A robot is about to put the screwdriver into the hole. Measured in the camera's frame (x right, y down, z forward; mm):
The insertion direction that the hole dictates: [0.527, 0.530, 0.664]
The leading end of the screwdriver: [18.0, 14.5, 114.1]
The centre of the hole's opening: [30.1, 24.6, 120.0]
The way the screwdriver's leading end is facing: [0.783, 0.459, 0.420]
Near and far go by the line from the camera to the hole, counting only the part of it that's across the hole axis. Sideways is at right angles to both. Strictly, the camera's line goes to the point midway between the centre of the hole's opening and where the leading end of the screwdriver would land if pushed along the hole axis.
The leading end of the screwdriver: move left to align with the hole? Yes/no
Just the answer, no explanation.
no
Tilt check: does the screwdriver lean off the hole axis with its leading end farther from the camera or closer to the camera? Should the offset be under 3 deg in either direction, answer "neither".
closer
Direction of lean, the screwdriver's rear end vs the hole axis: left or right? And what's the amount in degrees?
left, 14 deg
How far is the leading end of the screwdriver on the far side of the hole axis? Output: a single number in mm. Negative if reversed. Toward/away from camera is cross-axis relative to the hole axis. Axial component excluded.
5.9
